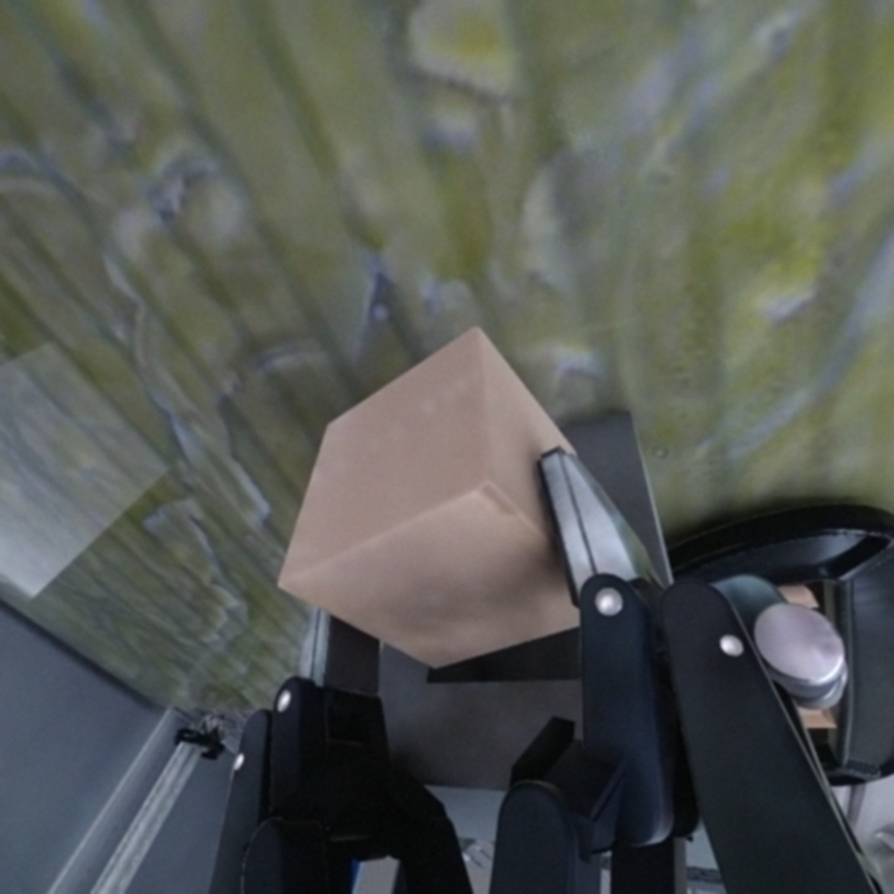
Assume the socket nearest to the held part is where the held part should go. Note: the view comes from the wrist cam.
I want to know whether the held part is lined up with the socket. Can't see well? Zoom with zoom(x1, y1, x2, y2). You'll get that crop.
zoom(240, 340, 780, 880)
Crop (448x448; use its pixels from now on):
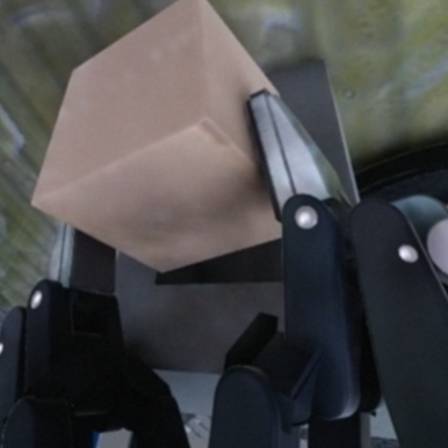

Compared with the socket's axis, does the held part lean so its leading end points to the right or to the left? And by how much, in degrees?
14° right

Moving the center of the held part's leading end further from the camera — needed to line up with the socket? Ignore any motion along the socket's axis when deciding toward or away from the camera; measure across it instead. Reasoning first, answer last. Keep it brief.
Leading end at x=223, y=177, socket at x=237, y=207
Gap along the axis ≈ 14.9 mm
Pushed straight in, it lands at x=236, y=201
Its miss has a component of 6.3 px further from the camera
Scale that way ≈ 1.94 px/mm
Offset = 6.3 / 1.94 = 3.2 mm
Answer: no

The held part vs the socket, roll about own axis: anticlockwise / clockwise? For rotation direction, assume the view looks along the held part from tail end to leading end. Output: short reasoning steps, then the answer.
Across its leading end, its midline runs from x=163, y=201 to x=295, y=149
Matched to the socket, that would run from x=163, y=194 to x=297, y=157
So it's rolled about 6° anticlockwise
Answer: anticlockwise

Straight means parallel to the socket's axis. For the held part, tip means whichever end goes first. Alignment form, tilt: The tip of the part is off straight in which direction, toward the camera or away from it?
The tip is off straight by 4° away from the camera.

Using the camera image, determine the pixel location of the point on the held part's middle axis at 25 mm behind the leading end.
x=187, y=145

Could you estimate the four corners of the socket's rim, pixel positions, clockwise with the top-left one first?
x=181, y=162, x=309, y=140, x=328, y=280, x=153, y=285

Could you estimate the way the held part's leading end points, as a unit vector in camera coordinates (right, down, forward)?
[0.60, 0.59, 0.54]

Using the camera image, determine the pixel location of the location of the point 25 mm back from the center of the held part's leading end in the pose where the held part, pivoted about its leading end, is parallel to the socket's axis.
x=199, y=133
